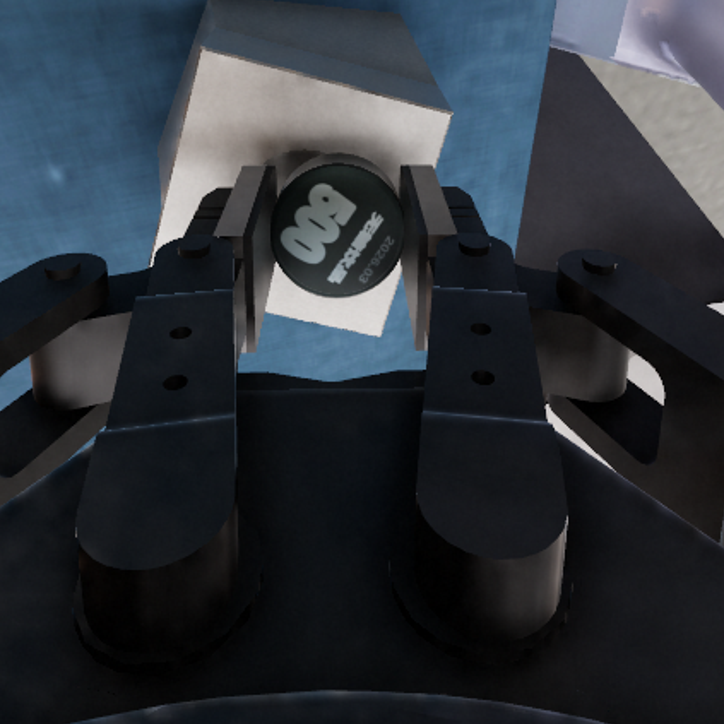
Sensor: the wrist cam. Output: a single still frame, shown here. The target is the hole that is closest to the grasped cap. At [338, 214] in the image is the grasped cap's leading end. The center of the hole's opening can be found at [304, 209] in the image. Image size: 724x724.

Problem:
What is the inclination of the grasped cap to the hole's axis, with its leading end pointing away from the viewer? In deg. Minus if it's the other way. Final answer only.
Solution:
11

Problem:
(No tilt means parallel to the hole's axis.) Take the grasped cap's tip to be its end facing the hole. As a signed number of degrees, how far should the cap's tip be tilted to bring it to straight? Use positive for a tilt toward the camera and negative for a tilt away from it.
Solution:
+11°
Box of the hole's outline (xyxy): [239, 149, 367, 267]
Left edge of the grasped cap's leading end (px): [275, 214]
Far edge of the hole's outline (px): [303, 267]
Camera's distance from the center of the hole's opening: 16.9 cm
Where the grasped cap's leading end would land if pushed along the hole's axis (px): [338, 208]
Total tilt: 11°
